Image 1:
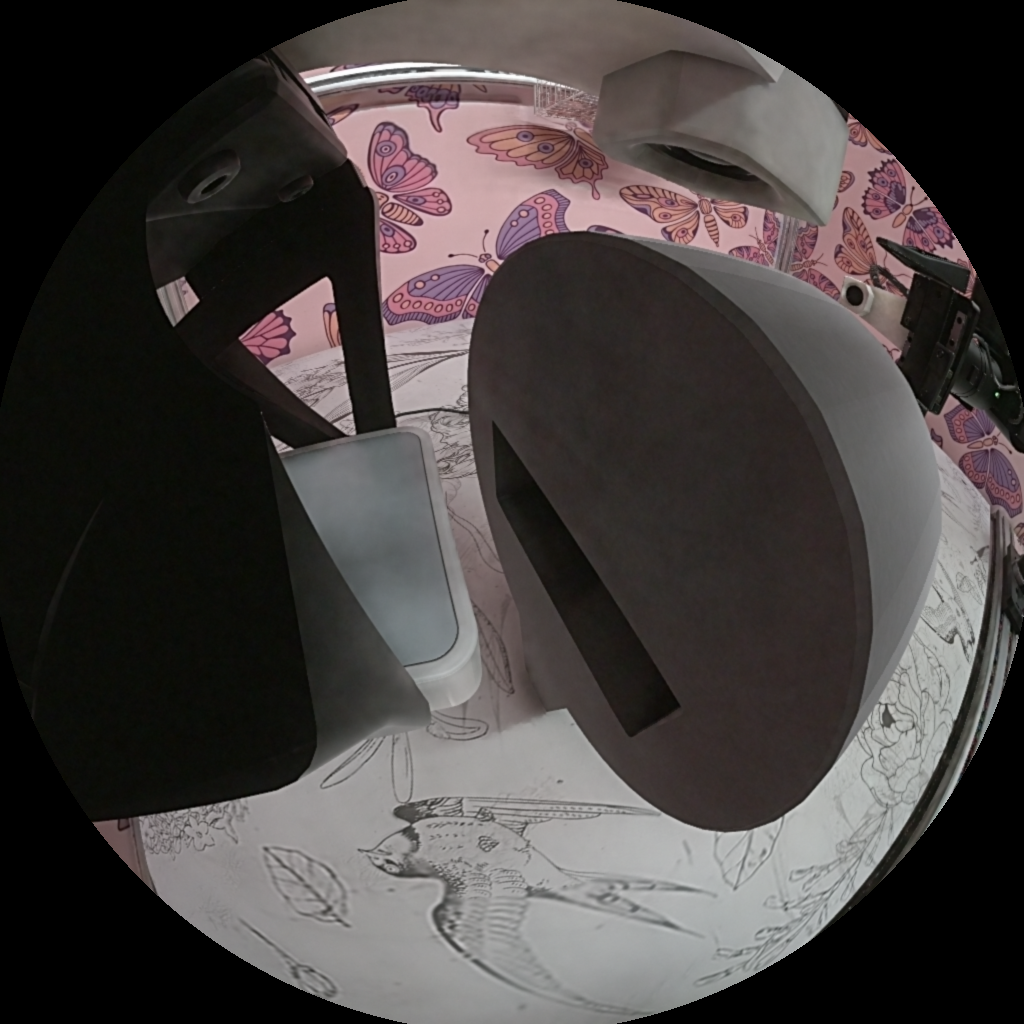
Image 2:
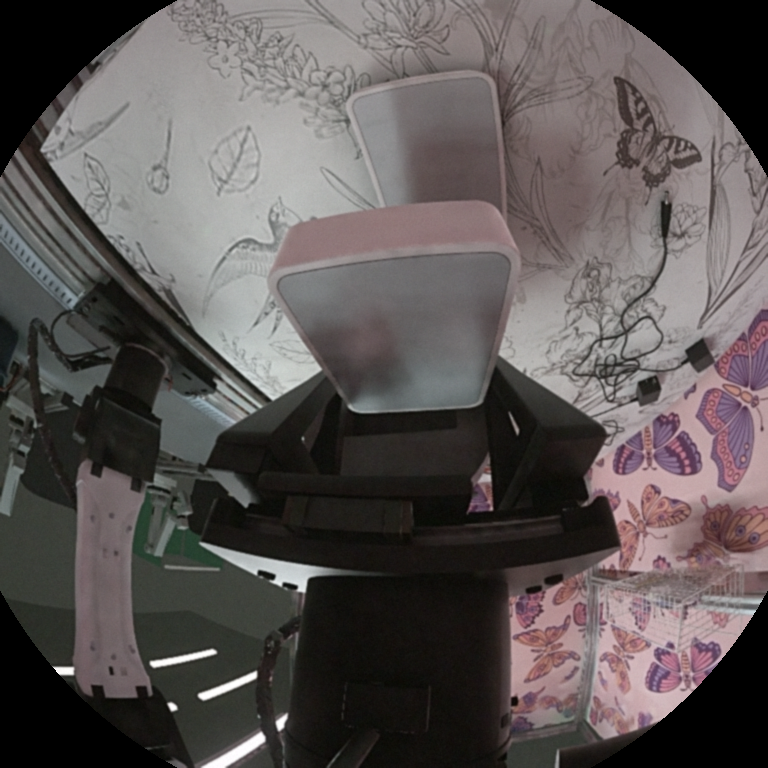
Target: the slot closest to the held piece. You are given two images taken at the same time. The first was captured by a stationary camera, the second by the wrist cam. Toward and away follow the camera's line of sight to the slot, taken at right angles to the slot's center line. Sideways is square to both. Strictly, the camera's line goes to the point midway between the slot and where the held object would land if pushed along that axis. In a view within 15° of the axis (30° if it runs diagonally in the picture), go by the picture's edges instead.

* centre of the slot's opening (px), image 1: [557, 569]
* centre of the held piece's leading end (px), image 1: [451, 541]
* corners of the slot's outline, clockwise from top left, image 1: [492, 418], [685, 713], [628, 739], [496, 499]
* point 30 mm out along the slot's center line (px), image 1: [414, 619]
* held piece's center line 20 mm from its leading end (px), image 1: [364, 558]
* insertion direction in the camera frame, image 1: [0.92, -0.29, 0.26]
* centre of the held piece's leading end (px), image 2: [416, 391]
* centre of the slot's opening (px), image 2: [393, 411]
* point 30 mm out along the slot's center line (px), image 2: [378, 387]
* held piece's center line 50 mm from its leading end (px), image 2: [406, 336]
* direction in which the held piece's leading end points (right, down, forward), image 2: [0.17, 0.44, 0.88]
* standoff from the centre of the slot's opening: 1.76 cm
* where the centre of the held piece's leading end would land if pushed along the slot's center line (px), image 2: [421, 405]
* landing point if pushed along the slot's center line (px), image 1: [524, 518]

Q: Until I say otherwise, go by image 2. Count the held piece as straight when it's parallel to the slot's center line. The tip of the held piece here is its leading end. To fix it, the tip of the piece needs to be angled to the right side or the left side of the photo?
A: It needs to be angled to the right side.

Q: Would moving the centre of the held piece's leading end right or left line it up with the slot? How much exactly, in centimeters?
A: left, 1.61 cm

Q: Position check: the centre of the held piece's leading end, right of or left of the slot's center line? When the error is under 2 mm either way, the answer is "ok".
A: right

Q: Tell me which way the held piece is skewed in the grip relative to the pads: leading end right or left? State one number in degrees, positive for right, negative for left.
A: +1

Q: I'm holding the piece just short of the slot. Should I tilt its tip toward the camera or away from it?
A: Toward the camera.

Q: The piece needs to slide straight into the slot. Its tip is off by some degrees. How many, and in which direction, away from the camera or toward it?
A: 5 degrees, away from the camera.
